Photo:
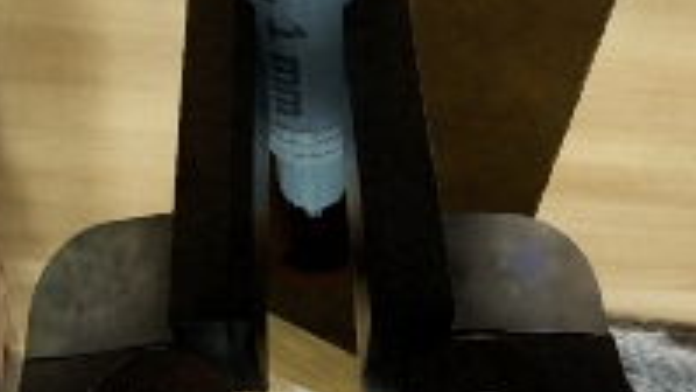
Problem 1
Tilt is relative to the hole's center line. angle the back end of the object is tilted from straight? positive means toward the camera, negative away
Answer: -5°
